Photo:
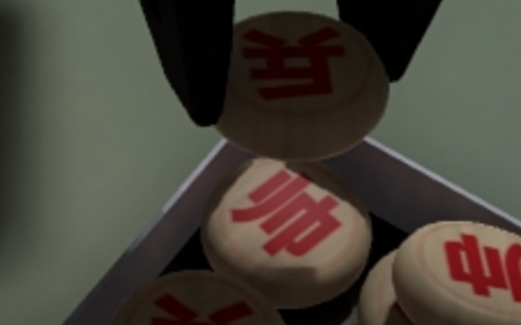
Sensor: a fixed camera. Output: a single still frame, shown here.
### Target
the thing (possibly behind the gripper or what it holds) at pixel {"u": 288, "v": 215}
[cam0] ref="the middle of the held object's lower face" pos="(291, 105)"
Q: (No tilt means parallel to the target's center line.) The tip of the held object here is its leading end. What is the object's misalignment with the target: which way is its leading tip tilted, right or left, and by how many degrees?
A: Right, 5 degrees
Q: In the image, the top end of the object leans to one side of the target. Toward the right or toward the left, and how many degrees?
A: Toward the left, 5°
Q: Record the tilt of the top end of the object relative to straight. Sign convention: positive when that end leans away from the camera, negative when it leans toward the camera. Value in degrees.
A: 8°
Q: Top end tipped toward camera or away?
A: away
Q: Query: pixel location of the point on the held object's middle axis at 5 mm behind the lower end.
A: (292, 78)
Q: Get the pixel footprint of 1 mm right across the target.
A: 6.5
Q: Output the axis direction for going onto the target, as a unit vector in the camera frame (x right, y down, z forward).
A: [-0.05, 0.65, 0.76]
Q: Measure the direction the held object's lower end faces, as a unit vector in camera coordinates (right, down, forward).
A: [0.00, 0.76, 0.65]
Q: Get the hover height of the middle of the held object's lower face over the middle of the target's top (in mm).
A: 26.9
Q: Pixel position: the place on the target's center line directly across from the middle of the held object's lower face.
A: (308, 107)
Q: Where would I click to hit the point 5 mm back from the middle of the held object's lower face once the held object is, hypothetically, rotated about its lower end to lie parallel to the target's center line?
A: (295, 82)
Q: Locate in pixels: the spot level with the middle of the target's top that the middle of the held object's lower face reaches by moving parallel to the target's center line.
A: (273, 212)
